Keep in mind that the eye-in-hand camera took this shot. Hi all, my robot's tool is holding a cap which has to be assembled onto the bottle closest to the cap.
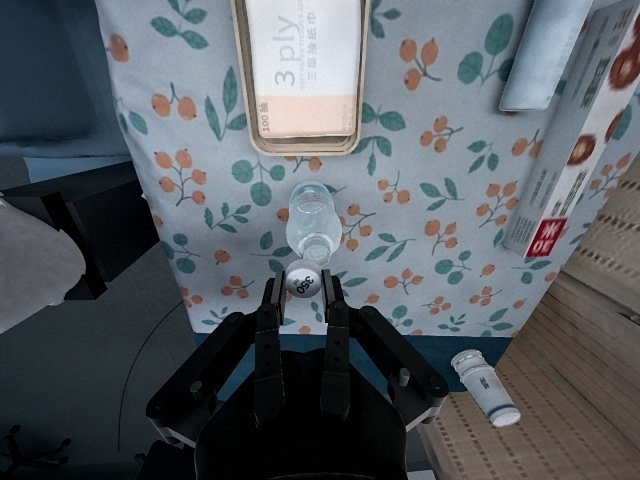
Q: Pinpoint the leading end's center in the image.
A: (304, 273)

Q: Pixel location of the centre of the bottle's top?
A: (316, 256)

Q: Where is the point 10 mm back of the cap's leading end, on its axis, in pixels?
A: (303, 281)

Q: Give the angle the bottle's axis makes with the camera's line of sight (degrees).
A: 32°

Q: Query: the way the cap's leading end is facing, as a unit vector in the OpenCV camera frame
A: [-0.01, -0.46, 0.89]

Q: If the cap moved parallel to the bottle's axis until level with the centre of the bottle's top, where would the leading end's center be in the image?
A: (304, 268)

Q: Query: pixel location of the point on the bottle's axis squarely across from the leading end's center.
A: (317, 261)

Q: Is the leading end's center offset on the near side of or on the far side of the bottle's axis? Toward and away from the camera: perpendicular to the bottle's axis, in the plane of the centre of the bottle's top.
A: far side

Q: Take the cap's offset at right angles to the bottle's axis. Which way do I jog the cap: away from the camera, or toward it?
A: toward

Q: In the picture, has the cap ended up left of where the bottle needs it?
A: Yes

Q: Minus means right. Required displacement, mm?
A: -11.7 mm

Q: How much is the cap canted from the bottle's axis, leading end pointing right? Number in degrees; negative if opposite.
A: 3
